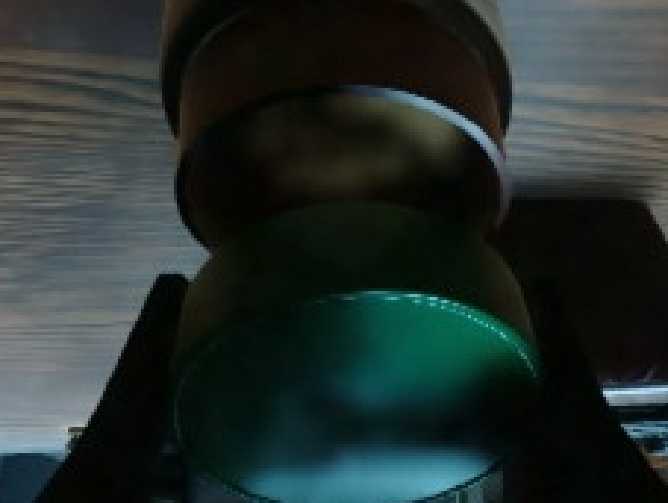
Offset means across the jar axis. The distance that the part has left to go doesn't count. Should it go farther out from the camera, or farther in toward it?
Farther in toward the camera, 18.6 mm.

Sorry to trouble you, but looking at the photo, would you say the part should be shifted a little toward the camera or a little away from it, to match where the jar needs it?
toward

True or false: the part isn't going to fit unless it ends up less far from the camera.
True

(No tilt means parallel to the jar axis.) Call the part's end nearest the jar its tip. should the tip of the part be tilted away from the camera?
no

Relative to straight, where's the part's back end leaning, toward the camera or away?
It's leaning toward the camera.
